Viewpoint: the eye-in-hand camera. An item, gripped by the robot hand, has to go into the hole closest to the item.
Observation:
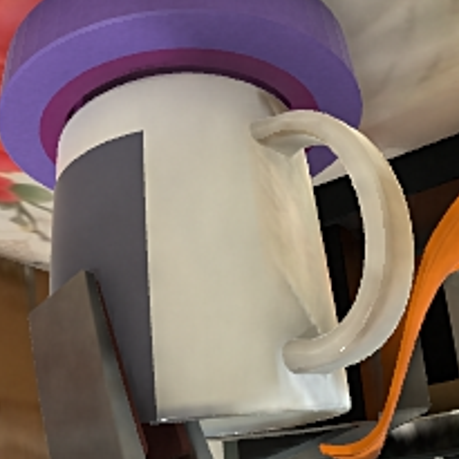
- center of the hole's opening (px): (180, 141)
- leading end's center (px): (179, 142)
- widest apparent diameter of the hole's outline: 237 px
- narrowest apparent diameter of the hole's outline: 127 px
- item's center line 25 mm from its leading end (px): (184, 208)
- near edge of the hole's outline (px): (177, 65)
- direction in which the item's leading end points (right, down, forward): [-0.09, -0.87, 0.49]
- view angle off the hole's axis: 58°
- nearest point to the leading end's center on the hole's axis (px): (181, 148)
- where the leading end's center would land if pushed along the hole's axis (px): (178, 135)

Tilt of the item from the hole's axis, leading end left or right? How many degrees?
1° left

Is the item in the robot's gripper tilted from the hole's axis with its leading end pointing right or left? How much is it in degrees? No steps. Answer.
1° left

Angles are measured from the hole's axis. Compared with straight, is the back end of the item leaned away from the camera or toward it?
Toward the camera

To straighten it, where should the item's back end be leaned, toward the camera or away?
It should be leaned away from the camera.

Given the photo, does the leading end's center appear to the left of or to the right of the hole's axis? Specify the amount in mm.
0.5 mm left

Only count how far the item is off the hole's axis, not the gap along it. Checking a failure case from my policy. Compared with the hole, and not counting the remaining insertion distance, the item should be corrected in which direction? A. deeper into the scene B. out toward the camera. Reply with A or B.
A

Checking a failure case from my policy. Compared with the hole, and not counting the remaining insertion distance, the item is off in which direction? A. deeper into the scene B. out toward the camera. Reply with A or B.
B
